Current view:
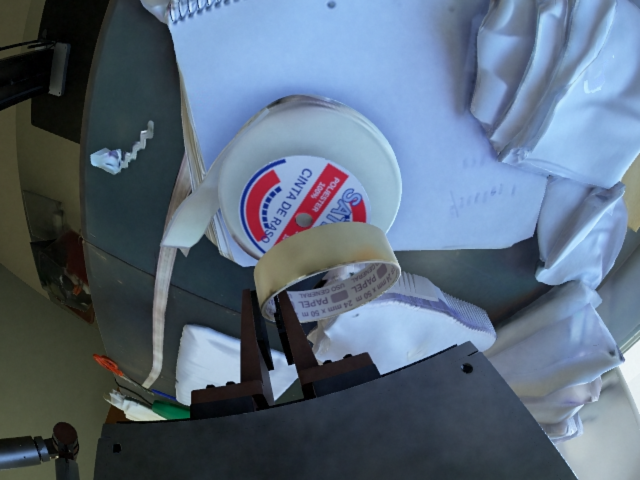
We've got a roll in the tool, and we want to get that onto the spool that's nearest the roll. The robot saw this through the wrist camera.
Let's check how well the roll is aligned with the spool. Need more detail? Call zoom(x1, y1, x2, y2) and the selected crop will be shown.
zoom(120, 0, 450, 330)
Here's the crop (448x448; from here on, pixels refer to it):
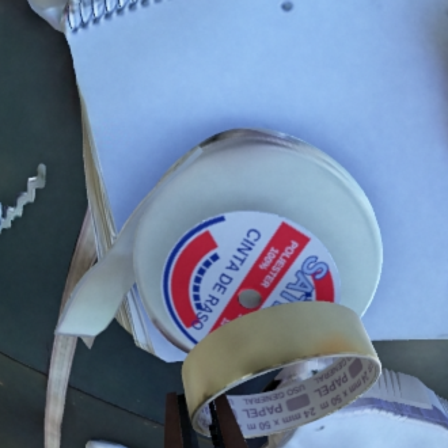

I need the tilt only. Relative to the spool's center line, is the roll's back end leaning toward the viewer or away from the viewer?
away

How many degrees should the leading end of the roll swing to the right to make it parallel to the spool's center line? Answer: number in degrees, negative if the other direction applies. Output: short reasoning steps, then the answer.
Leading end at (274, 357)
20 mm back along its center line: (287, 400)
If it were straight, that would be at (273, 392)
The difference has a component of 15.3 px to the right
At about 2.51 px/mm, that's 15.3 / 2.51 = 6.1 mm
Its back end leans asin(6.1 / 20) = 18° that way, so its leading end points to the left
=> 18

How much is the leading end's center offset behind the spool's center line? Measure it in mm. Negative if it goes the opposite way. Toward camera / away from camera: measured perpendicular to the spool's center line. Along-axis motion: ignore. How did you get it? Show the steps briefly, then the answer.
Leading end at (274, 357), spool at (250, 299)
Gap along the axis ≈ 18.0 mm
Pushed straight on, it lands at (275, 332)
Its miss has a component of 31.4 px away from the viewer
Scale that way ≈ 1.81 px/mm
Offset = 31.4 / 1.81 = 17.3 mm
=> 17.3

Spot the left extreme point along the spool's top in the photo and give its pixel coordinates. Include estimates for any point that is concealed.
(159, 294)

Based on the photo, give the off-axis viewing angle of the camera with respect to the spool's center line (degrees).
33°

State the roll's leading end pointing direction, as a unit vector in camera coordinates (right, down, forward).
[-0.27, -0.82, 0.51]

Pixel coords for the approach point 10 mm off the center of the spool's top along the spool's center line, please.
(248, 312)
